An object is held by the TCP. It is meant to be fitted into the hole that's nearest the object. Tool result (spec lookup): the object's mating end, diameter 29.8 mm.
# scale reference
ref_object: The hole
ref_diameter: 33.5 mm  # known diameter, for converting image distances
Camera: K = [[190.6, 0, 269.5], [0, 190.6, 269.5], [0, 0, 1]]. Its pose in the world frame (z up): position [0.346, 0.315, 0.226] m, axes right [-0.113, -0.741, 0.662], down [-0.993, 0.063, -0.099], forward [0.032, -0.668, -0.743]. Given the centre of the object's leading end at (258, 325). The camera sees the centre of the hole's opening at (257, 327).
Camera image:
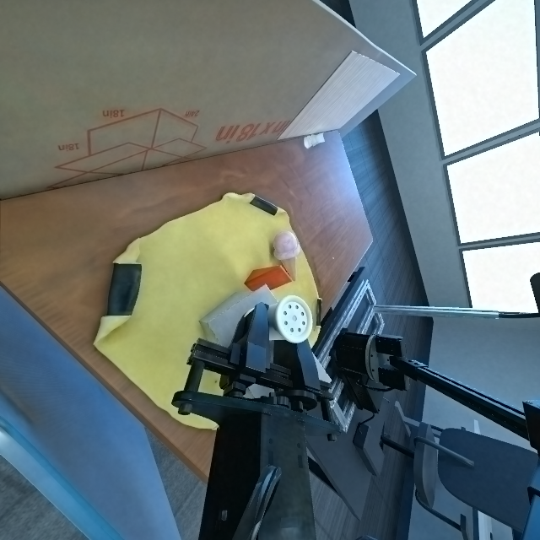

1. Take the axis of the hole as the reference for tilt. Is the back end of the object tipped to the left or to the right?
right
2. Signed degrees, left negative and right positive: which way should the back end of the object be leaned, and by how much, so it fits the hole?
-19.5°
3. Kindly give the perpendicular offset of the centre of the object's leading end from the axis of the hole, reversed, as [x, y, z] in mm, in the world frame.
[-1.9, -0.2, 0.6]
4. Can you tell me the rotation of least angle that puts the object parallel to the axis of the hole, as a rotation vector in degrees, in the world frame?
[-20, 1, 5]
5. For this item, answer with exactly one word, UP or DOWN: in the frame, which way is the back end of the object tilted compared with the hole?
UP
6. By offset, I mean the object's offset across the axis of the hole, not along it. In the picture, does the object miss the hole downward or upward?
It misses upward in the picture.
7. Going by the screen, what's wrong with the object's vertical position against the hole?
It's high
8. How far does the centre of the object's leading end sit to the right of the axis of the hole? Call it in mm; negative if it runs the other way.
-0.8
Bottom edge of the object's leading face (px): (258, 344)
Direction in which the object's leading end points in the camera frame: [-0.54, 0.32, 0.78]
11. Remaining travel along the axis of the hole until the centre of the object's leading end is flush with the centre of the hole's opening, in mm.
Hard to tell from nearly end-on: about 0 to 10 mm. A side view would settle it.
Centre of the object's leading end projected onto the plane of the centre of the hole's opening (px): (256, 325)
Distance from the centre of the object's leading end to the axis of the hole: 2.0 mm
